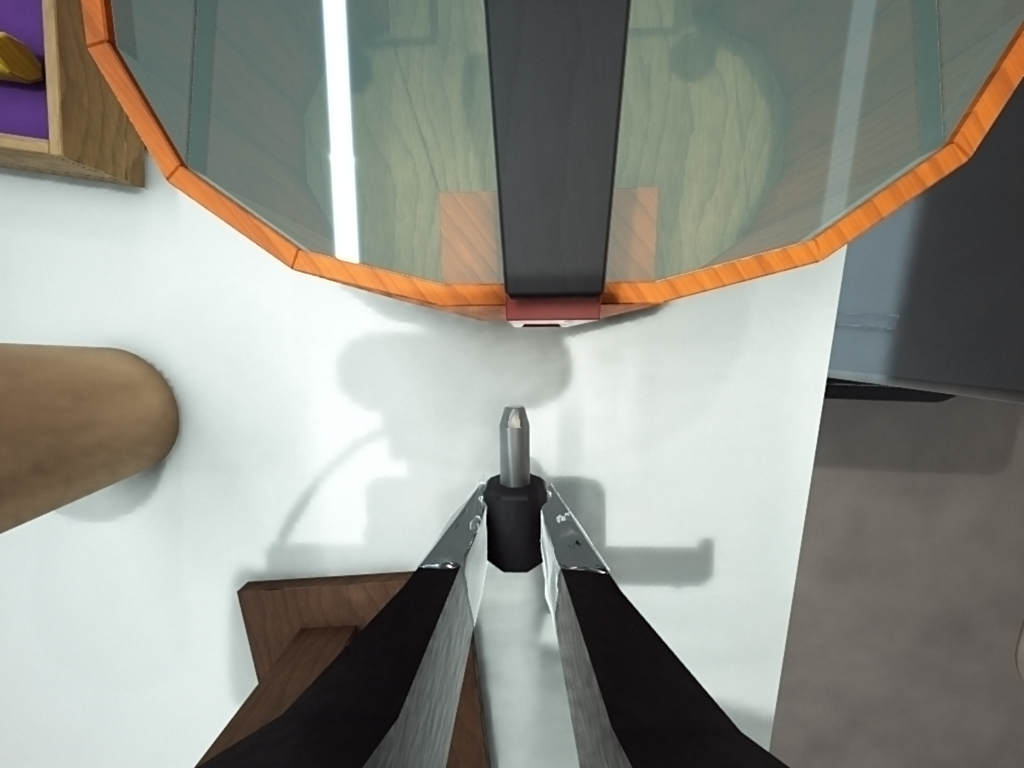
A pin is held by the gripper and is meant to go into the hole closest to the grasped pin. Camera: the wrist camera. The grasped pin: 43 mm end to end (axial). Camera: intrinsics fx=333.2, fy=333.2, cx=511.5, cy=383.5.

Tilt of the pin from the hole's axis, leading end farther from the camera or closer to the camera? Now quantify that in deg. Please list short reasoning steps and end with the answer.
If it were straight, the pin would be seen about 102° from end-on
It's seen about 100° from end-on
Its rear end leans 102 - 100 = 2° closer to the camera, so its leading end points farther from the camera
Final answer: Farther, 2 degrees
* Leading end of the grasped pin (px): (514, 405)
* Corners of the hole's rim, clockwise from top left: (522, 323), (570, 323), (558, 325), (523, 326)
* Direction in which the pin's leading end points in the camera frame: [-0.01, -0.99, -0.12]
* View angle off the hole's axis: 89 degrees
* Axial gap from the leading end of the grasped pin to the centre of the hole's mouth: 21.1 mm
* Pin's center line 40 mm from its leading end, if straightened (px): (516, 543)
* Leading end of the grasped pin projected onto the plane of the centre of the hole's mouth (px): (513, 325)
